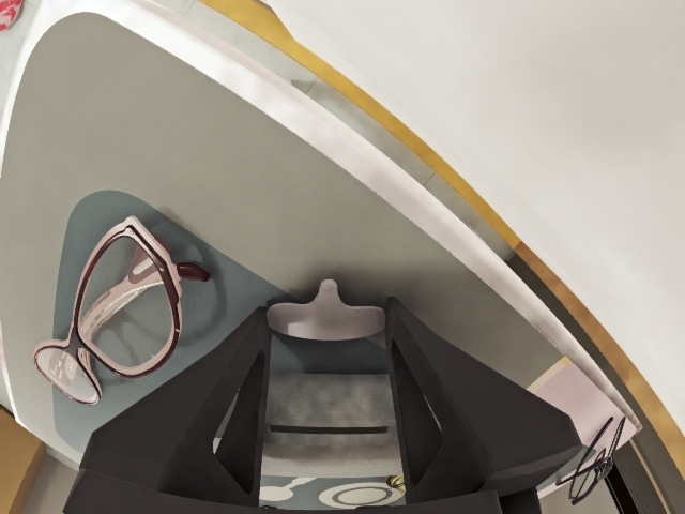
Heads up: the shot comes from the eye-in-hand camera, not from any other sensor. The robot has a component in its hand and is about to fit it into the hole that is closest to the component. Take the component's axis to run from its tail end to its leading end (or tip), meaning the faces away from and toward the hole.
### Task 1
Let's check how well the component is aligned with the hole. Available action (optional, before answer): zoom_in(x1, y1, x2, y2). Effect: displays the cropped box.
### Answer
zoom_in(200, 220, 430, 450)
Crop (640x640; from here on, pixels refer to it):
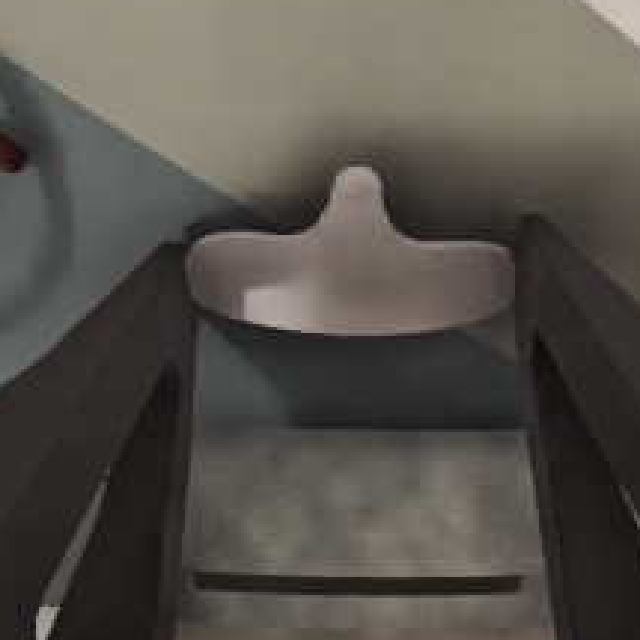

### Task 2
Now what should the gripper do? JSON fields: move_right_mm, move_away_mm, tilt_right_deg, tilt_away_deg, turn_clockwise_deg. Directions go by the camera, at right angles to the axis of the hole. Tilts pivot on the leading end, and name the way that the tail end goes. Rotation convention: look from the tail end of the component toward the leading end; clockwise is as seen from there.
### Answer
{"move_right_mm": 3.9, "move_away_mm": -25.1, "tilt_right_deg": -1, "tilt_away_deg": 3, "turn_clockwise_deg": 1}

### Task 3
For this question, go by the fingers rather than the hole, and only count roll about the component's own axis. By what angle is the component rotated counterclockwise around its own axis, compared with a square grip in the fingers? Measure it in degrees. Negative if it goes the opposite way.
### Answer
1
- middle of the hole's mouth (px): [359, 587]
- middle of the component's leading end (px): [345, 332]
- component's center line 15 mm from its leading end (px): [352, 249]
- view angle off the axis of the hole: 31 degrees
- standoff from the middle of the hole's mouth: 24 mm
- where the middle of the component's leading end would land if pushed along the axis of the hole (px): [340, 445]
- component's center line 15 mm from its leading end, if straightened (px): [350, 245]
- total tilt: 3 degrees
